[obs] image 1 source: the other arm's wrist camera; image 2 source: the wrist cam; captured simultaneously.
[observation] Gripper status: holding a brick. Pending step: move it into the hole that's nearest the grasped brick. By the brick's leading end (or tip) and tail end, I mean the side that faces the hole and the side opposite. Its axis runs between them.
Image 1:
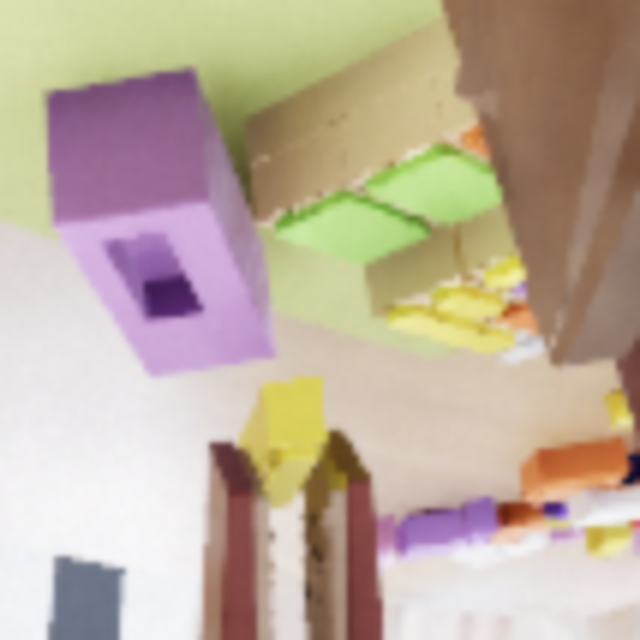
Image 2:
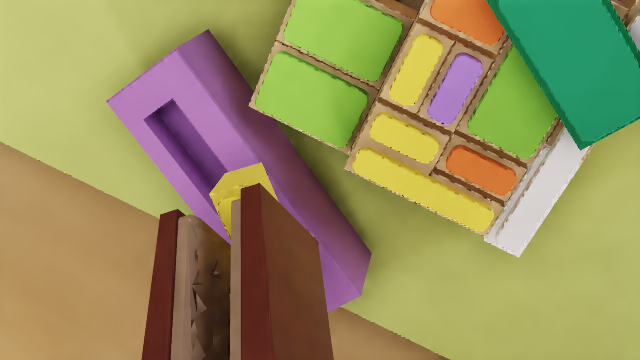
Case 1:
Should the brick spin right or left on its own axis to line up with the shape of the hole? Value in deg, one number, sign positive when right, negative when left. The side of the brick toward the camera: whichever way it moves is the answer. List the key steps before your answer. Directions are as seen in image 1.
Across its leading end, its midline runs from [249, 415] to [303, 410]
Matched to the hole, that would run from [249, 417] to [303, 408]
So it's rolled about 15° right
=> -15
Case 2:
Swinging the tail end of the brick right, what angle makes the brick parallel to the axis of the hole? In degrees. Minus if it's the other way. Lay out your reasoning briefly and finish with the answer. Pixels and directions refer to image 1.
Leading end at [276, 413]
10 mm back along its center line: [283, 476]
If it were straight, that would be at [284, 475]
The difference has a component of 0.4 px left
At about 7.11 px/mm, that's 0.4 / 7.11 = 0.1 mm
Its tail end leans asin(0.1 / 10) = 1° that way, so its leading end points right
=> 1
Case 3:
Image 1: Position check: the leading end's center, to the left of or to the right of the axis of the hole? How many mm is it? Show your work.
Leading end at [276, 413], hole at [155, 279]
Gap along the axis ≈ 18.1 mm
Pushed straight in, it lands at [262, 303]
Its miss has a component of 104.2 px right
Scale that way ≈ 6.91 px/mm
Offset = 104.2 / 6.91 = 15.1 mm
=> right, 15.1 mm
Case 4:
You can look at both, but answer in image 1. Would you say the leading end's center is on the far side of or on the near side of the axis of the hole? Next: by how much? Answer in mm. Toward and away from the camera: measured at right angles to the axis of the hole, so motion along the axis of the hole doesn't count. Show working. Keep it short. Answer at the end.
Image 1: leading end at [276, 413], hole at [155, 279]
Image 2: leading end at [274, 239], hole at [204, 169]
Let g be the gap along the axis, d the offset away from image 1's camera, and s the offset to the right in image 1
s ≈ 15.1 mm
In image 1 it looks 22.3 mm out along the axis: 0.92 g + 0.38 d - 0.01 s = 22.3
In image 2 it looks 19.2 mm across the axis (right is positive): 0.94 d + 0.34 s = 19.2
Solving: g = 18.2 mm, d = 15.0 mm
=> far side, 15.0 mm
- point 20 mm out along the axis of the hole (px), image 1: [166, 407]
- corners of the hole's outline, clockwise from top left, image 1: [99, 242], [164, 232], [205, 312], [146, 321]
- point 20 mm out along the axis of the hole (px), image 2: [169, 208]
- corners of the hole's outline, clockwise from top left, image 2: [143, 119], [172, 98], [264, 218], [234, 236]
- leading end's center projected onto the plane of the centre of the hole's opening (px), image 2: [295, 201]
